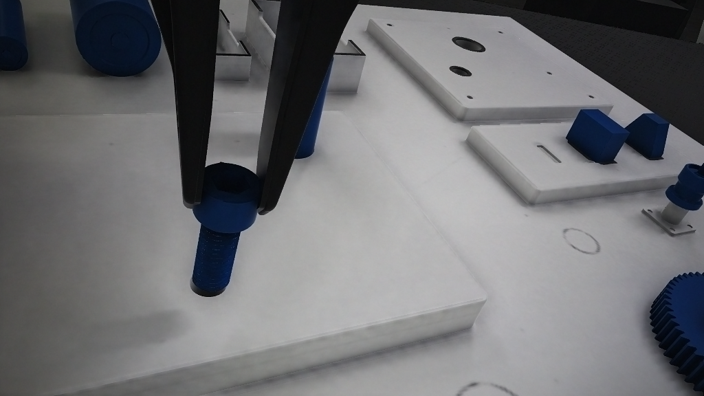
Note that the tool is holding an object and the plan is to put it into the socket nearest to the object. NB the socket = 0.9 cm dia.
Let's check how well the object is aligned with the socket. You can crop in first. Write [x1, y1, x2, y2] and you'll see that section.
[100, 130, 350, 380]
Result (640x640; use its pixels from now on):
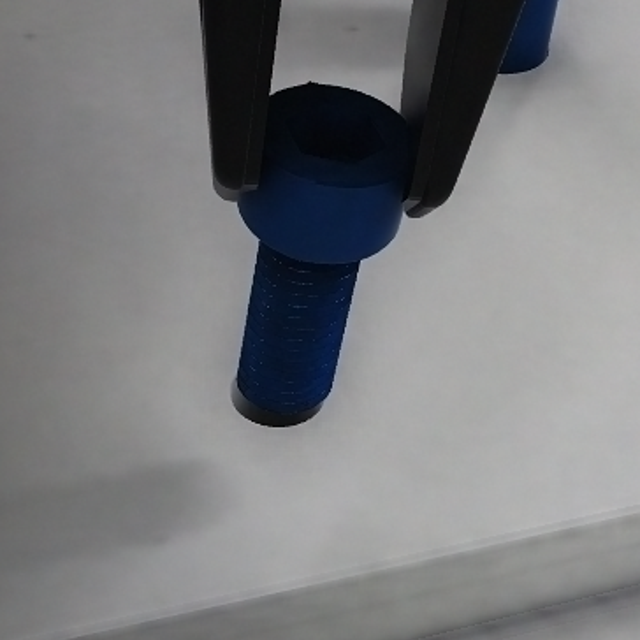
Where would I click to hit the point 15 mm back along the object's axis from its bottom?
(311, 257)
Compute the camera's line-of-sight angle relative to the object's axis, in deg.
43
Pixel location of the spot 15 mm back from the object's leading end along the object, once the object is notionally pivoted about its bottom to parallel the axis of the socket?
(298, 253)
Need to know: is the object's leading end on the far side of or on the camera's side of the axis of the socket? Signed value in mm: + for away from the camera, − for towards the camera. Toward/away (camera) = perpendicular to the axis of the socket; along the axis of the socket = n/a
-10.4
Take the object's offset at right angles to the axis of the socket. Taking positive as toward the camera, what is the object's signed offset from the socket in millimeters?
+10.4 mm
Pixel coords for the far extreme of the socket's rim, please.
(282, 358)
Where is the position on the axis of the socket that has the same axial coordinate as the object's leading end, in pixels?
(288, 300)
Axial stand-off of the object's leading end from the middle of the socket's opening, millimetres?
12.2 mm
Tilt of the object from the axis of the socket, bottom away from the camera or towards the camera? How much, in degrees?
1° away
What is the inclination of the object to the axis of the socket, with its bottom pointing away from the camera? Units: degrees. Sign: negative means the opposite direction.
1
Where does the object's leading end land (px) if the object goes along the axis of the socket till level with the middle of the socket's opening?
(273, 474)
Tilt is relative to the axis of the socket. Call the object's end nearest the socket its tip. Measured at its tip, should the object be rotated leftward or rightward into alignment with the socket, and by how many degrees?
Rightward, 4°
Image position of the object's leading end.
(284, 381)
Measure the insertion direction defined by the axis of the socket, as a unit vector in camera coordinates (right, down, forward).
[-0.23, 0.78, 0.58]
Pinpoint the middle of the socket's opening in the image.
(278, 391)
